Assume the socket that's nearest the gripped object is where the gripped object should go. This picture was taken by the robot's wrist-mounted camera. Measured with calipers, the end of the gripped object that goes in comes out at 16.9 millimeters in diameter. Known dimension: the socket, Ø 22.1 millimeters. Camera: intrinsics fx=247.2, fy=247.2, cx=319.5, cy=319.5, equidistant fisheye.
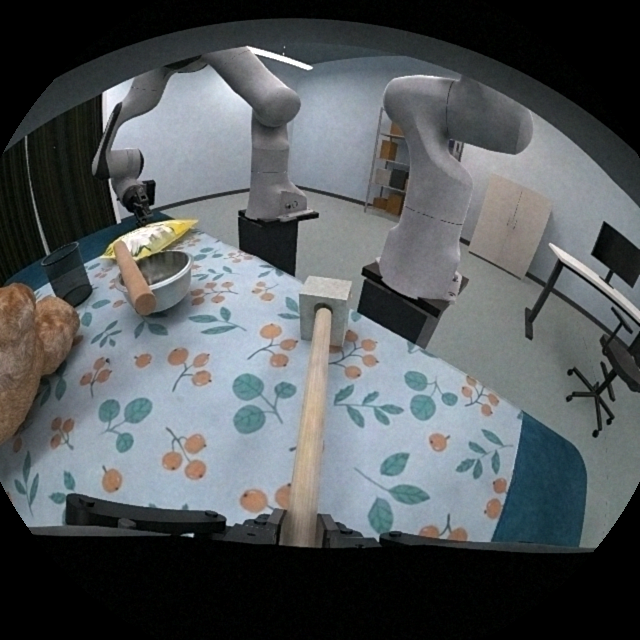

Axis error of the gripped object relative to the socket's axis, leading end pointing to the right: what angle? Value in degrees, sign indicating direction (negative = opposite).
-8.1

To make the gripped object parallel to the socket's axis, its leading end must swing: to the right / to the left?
right

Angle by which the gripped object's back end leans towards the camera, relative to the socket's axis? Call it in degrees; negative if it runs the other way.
6.1

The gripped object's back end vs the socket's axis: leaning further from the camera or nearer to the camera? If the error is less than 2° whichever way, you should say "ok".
nearer
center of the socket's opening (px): x=323, y=310
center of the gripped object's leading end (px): x=323, y=314
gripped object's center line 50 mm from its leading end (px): x=320, y=343
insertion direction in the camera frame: [0.24, -0.59, 0.77]
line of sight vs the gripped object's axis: 33.1°
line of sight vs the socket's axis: 37.5°
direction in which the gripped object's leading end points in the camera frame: [0.07, -0.56, 0.82]
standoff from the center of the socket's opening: 5.6 mm
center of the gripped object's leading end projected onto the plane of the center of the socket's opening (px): x=324, y=311
